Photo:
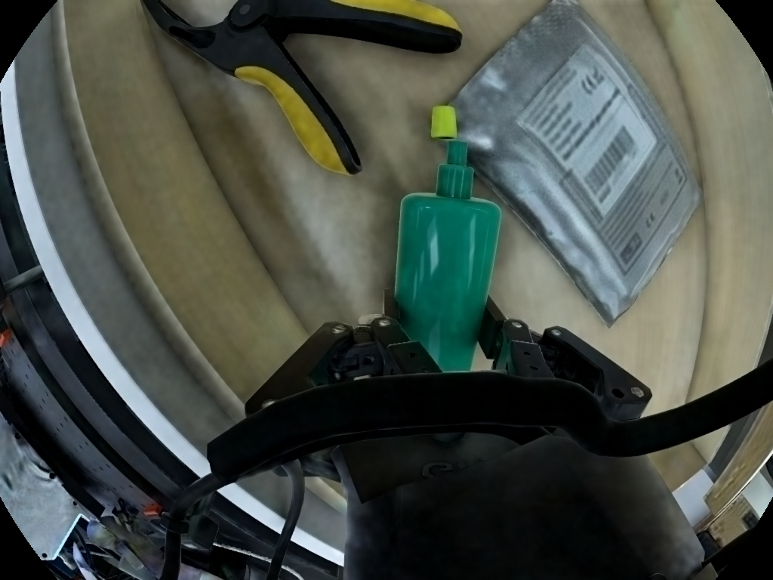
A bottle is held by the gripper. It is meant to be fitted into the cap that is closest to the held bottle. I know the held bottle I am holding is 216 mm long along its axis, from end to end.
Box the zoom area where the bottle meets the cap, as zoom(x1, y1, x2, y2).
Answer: zoom(430, 110, 530, 210)
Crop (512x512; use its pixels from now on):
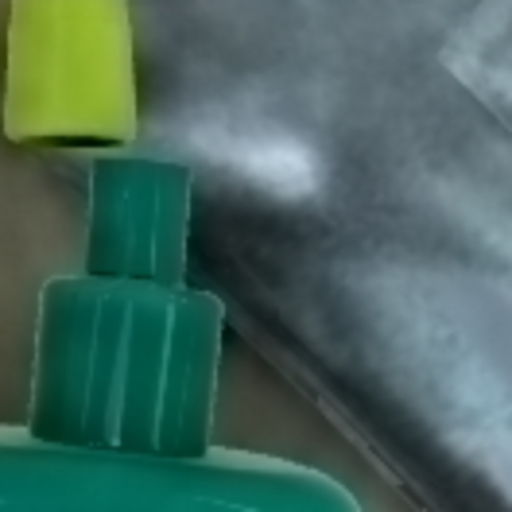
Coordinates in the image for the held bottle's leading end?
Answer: (141, 164)
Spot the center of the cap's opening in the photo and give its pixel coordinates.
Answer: (70, 141)
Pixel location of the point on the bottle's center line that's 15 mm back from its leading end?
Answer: (128, 331)
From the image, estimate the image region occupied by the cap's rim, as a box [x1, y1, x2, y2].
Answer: [16, 135, 124, 146]
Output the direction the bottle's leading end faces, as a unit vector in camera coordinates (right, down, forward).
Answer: [0.05, -0.91, -0.40]
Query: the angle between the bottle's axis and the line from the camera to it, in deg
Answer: 85°
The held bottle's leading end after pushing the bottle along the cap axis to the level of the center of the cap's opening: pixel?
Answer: (141, 138)
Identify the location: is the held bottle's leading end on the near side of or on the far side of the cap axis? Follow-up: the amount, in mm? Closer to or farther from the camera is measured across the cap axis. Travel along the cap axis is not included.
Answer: Unclear from this view: probably between 11.0 mm to the near side and 3.0 mm to the far side. A closer look or another angle would help.
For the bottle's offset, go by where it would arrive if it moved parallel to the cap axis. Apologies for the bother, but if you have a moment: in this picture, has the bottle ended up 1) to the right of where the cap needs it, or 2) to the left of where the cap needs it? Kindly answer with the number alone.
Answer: 1
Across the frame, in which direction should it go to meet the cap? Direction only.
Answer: left
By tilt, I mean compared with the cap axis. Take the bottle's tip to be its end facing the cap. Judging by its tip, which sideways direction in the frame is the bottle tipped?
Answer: Right
